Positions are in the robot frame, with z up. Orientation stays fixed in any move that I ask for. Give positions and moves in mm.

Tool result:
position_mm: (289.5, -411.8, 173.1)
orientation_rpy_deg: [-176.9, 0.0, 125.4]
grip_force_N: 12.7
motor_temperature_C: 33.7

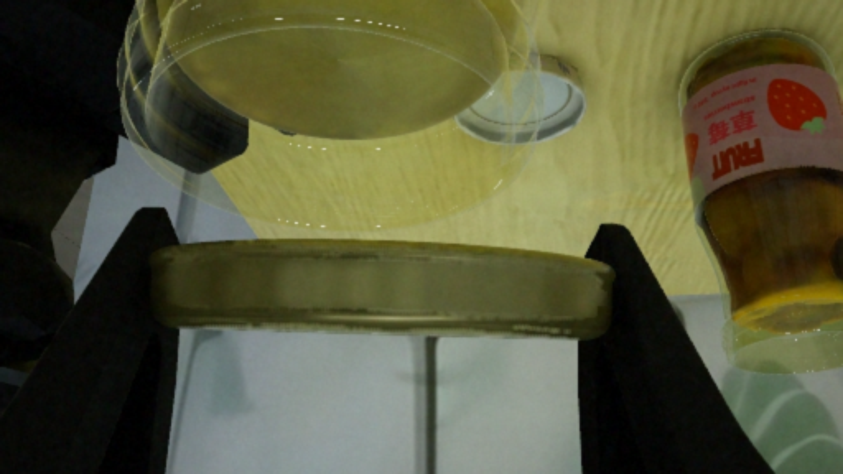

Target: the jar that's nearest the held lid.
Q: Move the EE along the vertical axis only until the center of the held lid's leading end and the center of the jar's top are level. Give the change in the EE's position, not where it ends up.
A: (0.0, 0.0, -12.5)
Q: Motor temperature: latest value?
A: 33.7 C
